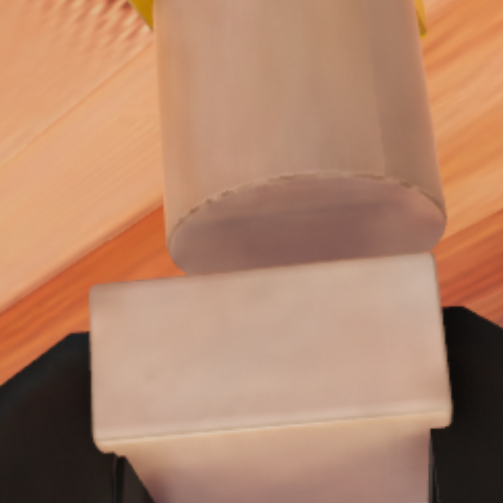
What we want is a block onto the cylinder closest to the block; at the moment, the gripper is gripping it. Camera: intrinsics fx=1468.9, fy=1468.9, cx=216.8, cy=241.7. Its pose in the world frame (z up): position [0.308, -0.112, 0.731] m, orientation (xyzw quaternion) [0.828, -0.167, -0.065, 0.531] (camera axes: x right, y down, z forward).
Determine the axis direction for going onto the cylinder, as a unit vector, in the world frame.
[0.00, 0.00, -1.00]
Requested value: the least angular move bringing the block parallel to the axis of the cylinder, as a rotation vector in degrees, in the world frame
[0, 1, 0]
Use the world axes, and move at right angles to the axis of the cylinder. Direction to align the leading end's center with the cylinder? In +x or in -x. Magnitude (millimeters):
+x, 1 mm
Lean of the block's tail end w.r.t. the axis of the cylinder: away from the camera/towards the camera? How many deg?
away, 0.4 degrees
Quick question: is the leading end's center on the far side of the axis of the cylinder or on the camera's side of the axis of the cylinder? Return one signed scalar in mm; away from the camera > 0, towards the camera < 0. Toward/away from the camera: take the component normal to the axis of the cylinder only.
-9
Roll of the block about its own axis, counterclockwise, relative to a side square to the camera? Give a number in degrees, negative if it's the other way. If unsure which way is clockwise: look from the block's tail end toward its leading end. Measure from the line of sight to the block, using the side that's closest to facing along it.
4.3
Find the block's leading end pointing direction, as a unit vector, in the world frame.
[0.03, 0.00, -1.00]
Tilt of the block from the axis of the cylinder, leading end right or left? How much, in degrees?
right, 1.4 degrees
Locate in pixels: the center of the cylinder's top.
x=306, y=242
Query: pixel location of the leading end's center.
x=275, y=324
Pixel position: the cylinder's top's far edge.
x=310, y=297
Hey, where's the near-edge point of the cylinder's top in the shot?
x=302, y=176
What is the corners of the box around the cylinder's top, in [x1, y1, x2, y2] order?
[168, 175, 448, 298]
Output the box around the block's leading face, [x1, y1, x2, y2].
[85, 245, 434, 389]
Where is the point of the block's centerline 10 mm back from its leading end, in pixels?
x=281, y=426
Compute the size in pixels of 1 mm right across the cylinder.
9.7
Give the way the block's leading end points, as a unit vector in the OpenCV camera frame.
[-0.05, -0.91, 0.42]
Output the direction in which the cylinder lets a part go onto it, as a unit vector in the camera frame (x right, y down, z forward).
[-0.07, -0.90, 0.43]
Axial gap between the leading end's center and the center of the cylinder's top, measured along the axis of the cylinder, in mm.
12 mm
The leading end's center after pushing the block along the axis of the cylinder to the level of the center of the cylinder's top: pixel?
x=264, y=207
